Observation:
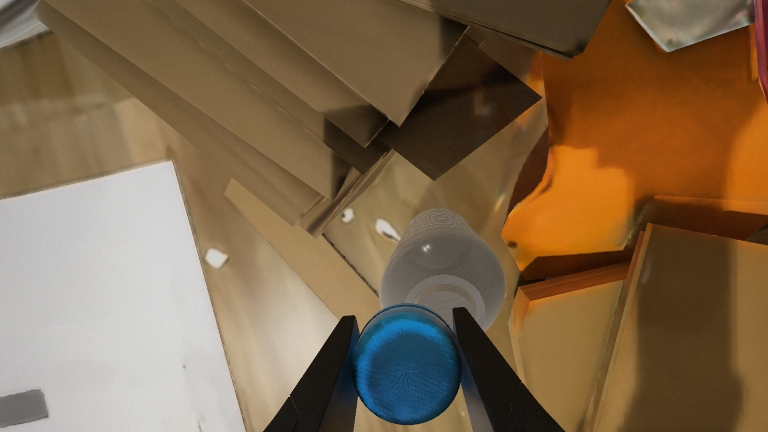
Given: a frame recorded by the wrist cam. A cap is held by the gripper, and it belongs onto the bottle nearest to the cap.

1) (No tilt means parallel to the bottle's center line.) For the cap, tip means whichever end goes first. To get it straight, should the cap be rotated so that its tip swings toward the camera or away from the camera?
Toward the camera
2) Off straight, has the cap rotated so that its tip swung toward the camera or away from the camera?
Away from the camera
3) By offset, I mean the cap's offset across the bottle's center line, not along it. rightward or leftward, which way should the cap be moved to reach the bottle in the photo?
rightward
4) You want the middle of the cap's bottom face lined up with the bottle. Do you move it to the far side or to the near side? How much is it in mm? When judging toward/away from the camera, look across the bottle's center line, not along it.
3.8 mm to the far side
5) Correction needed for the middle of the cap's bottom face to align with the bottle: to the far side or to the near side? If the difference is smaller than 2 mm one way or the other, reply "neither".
Far side
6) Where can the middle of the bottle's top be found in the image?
[444, 323]
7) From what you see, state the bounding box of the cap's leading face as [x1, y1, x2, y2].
[356, 302, 458, 405]
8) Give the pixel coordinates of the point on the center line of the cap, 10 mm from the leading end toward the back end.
[406, 364]
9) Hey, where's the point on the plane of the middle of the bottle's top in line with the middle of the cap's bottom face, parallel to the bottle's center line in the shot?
[408, 316]
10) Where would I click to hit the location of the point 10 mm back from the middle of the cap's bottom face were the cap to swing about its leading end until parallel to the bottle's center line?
[407, 369]
